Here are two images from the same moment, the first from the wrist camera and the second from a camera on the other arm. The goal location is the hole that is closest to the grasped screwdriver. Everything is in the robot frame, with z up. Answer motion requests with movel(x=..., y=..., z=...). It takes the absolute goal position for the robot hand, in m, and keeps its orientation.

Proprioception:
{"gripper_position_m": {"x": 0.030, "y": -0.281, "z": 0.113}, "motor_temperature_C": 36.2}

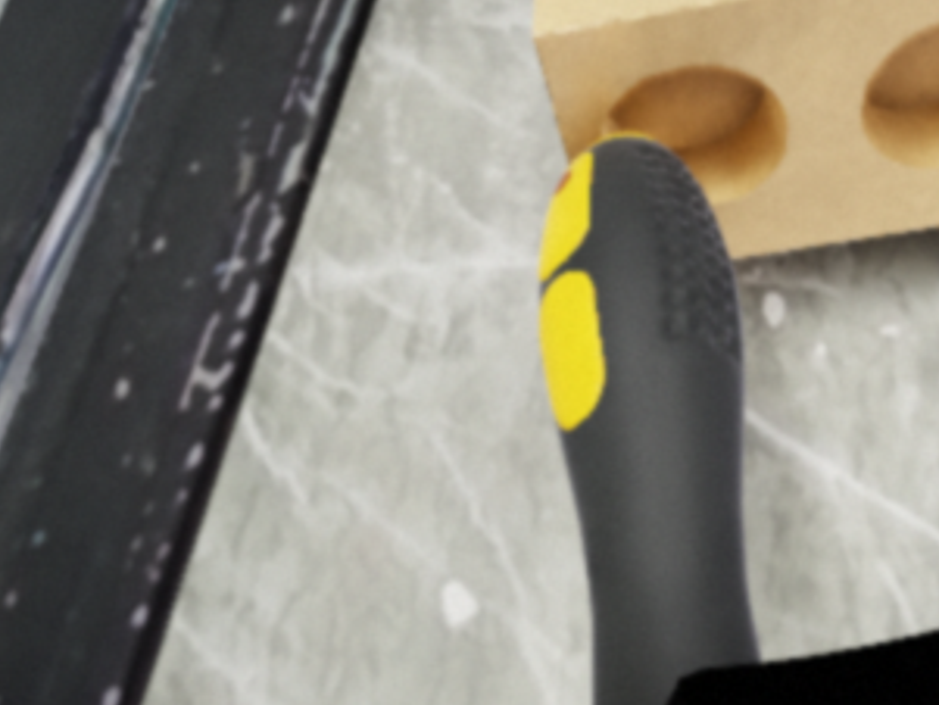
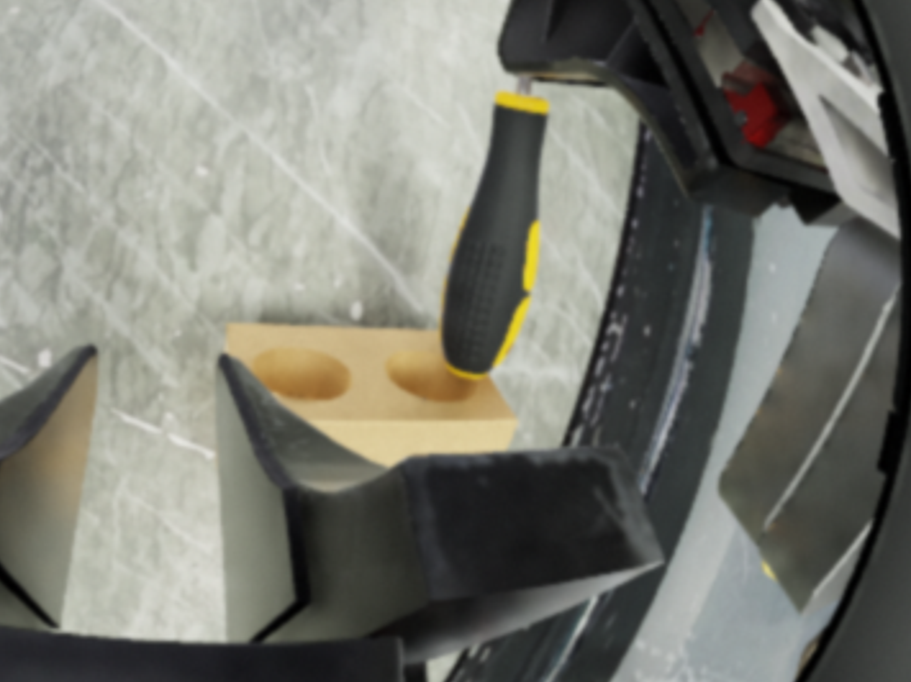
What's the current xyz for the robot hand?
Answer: {"x": 0.030, "y": -0.281, "z": 0.113}
